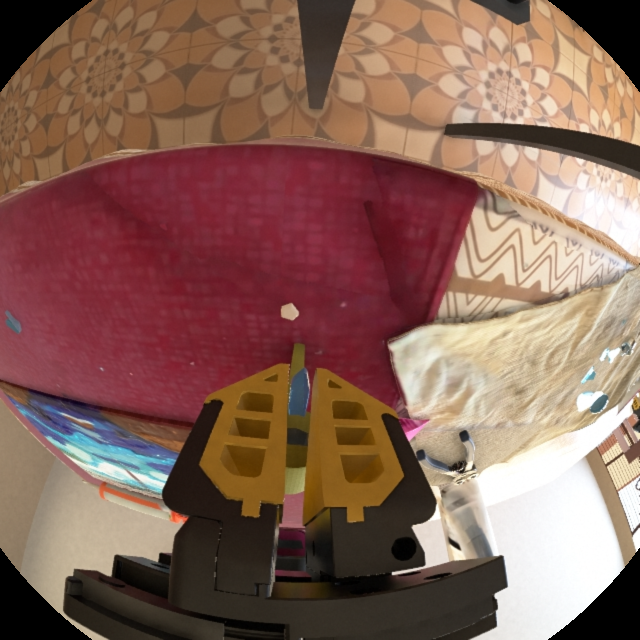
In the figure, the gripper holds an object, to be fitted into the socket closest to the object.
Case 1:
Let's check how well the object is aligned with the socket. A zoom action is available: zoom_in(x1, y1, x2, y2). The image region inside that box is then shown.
zoom_in(240, 350, 360, 470)
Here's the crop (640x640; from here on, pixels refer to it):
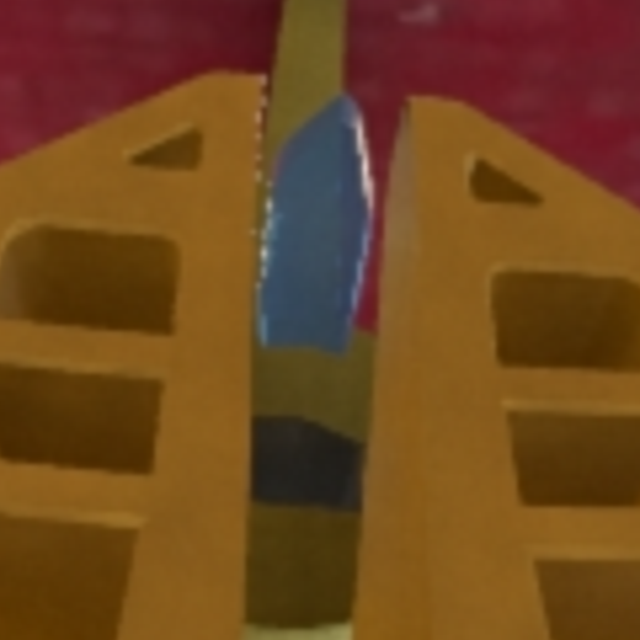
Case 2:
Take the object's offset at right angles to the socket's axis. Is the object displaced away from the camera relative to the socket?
Yes
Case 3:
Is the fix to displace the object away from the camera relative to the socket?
No
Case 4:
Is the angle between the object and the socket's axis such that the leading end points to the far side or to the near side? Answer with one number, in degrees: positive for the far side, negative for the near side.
2
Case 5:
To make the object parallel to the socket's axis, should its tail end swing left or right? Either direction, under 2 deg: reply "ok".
ok
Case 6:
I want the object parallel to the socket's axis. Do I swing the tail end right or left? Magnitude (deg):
1 deg right
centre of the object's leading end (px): [303, 337]
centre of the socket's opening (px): [285, 460]
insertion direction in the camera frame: [-0.15, 0.80, 0.59]
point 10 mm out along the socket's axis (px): [293, 405]
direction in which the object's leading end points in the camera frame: [-0.13, 0.78, 0.61]
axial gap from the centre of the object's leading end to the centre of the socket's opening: 6.7 mm
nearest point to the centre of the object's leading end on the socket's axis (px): [290, 424]
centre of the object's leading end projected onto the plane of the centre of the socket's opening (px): [297, 375]
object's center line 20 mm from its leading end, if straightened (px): [325, 201]
